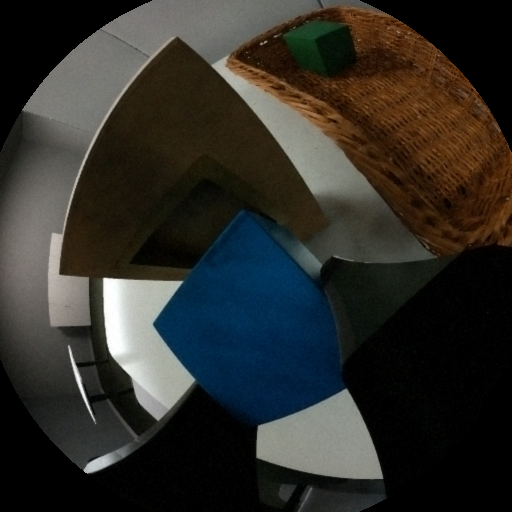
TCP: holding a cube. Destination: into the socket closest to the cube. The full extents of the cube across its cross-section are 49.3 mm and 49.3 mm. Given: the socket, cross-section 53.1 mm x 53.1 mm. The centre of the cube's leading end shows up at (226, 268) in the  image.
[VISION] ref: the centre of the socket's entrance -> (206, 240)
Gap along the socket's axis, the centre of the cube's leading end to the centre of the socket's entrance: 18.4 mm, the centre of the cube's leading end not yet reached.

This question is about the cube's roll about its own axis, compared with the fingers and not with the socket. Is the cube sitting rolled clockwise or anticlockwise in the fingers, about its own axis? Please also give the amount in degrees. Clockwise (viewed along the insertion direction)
Clockwise, 1°
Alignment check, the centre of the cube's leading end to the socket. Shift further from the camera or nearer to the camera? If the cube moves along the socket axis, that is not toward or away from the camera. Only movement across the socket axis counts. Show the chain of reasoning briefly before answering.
Leading end at (226, 268), socket at (206, 240)
Gap along the axis ≈ 18.4 mm
Pushed straight in, it lands at (212, 229)
Its miss has a component of 8.7 px nearer to the camera
Scale that way ≈ 1.15 px/mm
Offset = 8.7 / 1.15 = 7.6 mm
Answer: Further
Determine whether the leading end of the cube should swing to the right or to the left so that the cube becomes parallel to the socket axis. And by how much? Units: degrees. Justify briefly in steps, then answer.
Leading end at (226, 268)
30 mm back along its center line: (280, 328)
If it were straight, that would be at (257, 344)
The difference has a component of 27.9 px to the right
At about 2.8 px/mm, that's 27.9 / 2.8 = 10.0 mm
Its tail end leans asin(10.0 / 30) = 19° that way, so its leading end points to the left
Answer: Right, 19°
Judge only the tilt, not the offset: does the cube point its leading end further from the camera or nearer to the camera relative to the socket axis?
Nearer
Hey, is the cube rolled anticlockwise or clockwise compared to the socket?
Clockwise
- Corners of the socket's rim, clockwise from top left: (204, 176), (278, 222), (208, 270), (128, 263)
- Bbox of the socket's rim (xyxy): [128, 176, 278, 270]
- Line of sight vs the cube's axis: 76°
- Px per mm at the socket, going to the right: 2.2
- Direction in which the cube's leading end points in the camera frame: [-0.66, -0.72, 0.20]
